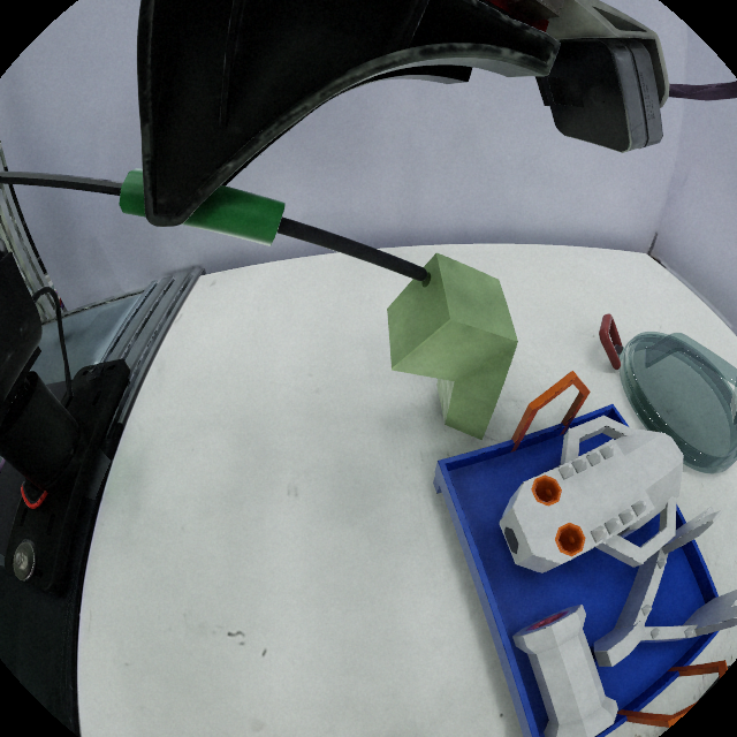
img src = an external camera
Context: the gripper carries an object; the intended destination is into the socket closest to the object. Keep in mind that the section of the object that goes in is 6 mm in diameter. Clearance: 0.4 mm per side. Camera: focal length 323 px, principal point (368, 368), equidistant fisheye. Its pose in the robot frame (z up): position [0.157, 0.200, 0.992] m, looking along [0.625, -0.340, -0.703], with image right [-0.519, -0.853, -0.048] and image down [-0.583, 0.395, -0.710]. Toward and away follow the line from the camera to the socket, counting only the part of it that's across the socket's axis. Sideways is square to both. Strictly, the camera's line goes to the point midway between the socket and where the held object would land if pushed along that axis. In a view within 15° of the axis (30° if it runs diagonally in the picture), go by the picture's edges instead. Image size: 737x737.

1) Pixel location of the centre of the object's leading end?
(426, 276)
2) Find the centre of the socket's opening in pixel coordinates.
(426, 279)
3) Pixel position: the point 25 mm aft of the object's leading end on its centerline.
(372, 255)
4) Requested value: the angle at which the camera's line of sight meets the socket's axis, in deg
60
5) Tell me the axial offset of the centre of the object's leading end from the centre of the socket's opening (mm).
2.0
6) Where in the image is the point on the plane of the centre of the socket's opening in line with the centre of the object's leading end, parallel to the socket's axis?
(430, 277)
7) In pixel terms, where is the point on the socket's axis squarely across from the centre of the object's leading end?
(422, 278)
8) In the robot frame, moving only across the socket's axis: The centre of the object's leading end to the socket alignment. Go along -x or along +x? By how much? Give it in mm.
2.0 mm +x
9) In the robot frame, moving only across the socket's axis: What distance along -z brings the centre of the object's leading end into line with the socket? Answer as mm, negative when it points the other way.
1.8
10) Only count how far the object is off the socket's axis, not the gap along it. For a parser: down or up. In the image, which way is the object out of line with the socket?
up
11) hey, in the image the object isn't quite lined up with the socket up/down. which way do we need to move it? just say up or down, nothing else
down
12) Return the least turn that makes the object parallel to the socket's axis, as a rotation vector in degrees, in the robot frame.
[-3, 1, -1]
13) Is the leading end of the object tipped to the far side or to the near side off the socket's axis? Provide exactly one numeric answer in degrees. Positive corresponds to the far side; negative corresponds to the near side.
2
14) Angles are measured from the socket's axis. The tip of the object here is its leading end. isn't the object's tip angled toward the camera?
no
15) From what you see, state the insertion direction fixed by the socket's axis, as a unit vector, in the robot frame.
[-0.31, -0.84, -0.44]
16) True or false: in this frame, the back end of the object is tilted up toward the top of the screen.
True
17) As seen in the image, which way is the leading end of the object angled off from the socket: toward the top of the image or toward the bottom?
bottom
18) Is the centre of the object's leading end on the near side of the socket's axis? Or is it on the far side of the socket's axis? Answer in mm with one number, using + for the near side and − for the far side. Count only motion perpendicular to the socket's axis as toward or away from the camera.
2.4
